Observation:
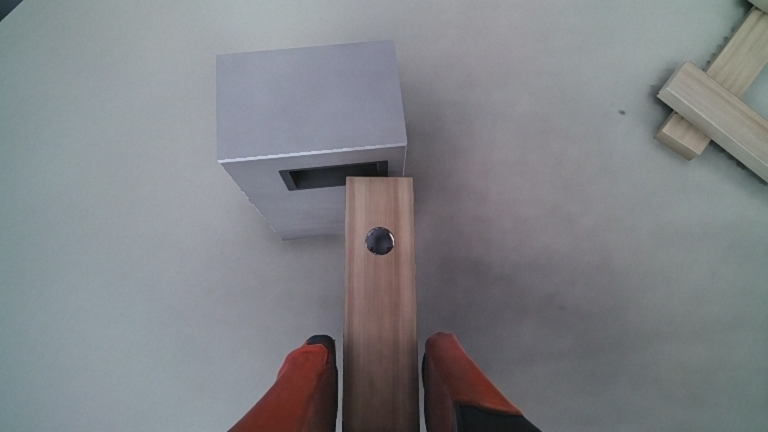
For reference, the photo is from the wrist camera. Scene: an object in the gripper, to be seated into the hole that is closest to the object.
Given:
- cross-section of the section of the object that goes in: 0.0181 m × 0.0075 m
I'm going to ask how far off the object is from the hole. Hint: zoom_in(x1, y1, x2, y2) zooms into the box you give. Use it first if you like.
zoom_in(270, 120, 570, 420)
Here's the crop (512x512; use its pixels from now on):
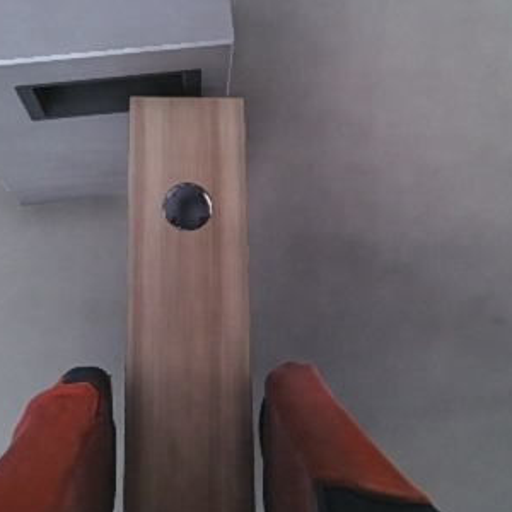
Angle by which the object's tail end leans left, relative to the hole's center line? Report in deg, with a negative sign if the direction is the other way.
5.4
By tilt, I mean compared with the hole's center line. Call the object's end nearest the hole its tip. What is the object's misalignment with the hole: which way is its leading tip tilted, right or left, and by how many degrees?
Right, 5.4 degrees
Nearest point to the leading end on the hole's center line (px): (113, 112)
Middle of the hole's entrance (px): (112, 96)
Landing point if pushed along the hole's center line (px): (184, 88)
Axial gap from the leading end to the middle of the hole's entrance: 2.9 mm
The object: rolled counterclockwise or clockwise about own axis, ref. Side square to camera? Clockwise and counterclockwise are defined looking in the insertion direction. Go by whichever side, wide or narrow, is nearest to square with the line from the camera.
Clockwise
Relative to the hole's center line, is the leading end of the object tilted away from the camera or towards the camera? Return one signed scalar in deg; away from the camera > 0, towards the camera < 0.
1.0
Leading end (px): (186, 104)
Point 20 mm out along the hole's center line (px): (122, 215)
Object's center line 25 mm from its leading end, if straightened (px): (202, 256)
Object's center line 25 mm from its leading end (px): (187, 257)
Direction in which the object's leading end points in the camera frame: [-0.01, -0.95, 0.30]
